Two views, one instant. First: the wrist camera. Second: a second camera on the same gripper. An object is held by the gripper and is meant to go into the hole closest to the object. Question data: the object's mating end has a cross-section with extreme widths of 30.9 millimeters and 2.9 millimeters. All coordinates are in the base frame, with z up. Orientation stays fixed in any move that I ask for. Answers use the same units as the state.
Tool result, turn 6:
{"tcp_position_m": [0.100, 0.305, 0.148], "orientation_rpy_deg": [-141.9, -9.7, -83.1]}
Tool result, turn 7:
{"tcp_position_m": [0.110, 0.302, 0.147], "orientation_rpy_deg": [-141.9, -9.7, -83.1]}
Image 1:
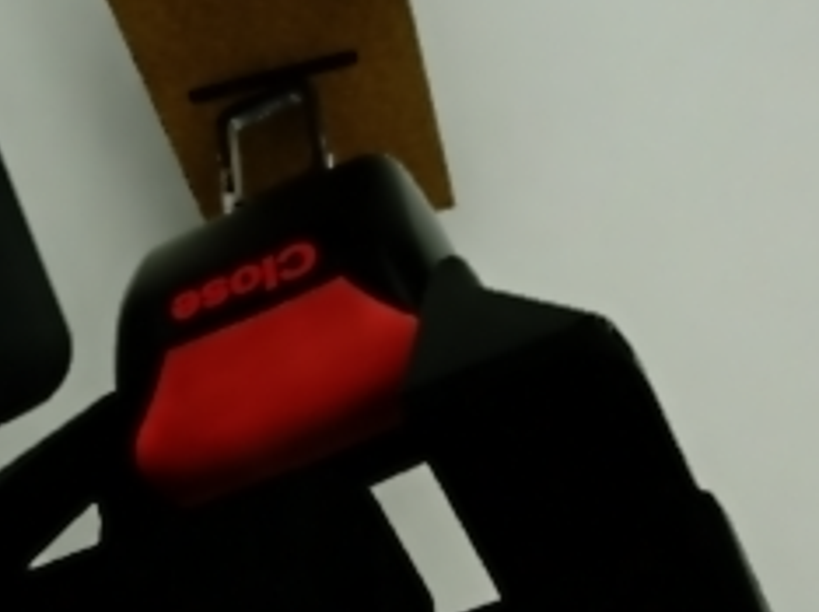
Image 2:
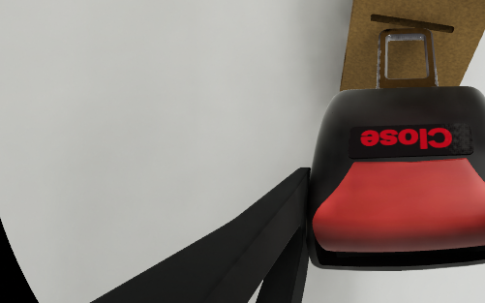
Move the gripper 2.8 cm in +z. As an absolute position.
[0.110, 0.302, 0.175]
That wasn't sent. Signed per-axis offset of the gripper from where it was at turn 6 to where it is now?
[0.010, -0.003, -0.001]
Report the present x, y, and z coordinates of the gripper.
[0.110, 0.302, 0.147]
